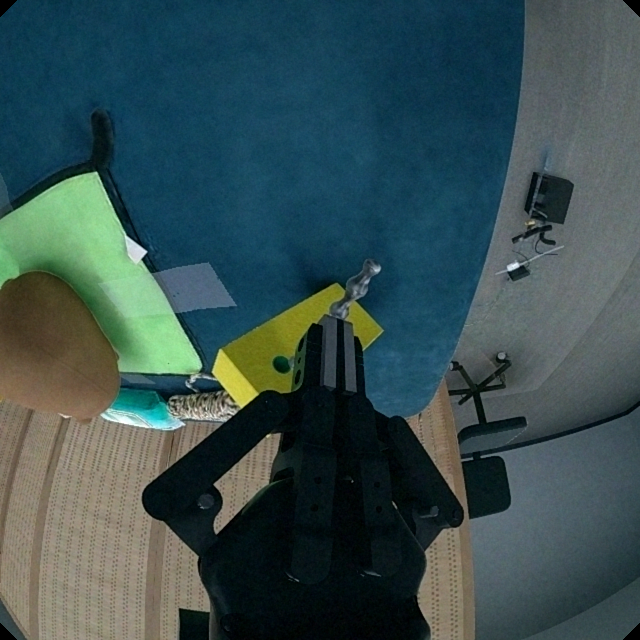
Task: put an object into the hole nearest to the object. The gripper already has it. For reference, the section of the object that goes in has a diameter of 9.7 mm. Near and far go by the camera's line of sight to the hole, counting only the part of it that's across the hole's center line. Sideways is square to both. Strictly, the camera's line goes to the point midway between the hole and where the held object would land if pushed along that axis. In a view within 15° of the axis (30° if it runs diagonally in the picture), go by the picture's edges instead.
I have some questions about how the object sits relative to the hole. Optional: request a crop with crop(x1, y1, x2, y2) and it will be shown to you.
crop(240, 310, 340, 410)
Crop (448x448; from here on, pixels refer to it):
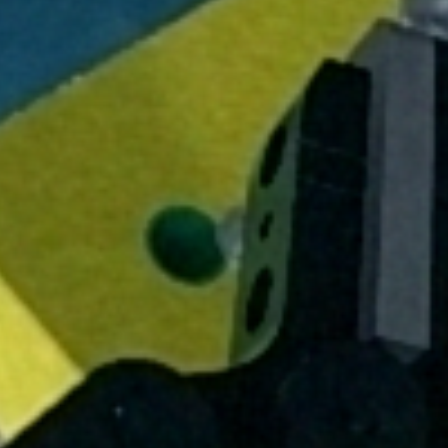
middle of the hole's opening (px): (187, 244)
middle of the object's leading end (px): (248, 243)
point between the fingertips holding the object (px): (400, 133)
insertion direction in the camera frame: [-0.43, 0.57, 0.70]
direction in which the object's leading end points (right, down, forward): [-0.44, 0.59, 0.68]
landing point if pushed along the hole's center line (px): (230, 266)
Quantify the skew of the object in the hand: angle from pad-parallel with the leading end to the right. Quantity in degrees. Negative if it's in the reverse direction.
-1
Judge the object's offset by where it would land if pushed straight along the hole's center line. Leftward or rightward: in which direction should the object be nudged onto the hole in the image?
Leftward
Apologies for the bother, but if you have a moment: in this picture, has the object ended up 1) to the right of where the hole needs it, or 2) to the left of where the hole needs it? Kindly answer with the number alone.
1
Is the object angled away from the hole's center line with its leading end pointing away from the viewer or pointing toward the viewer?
toward
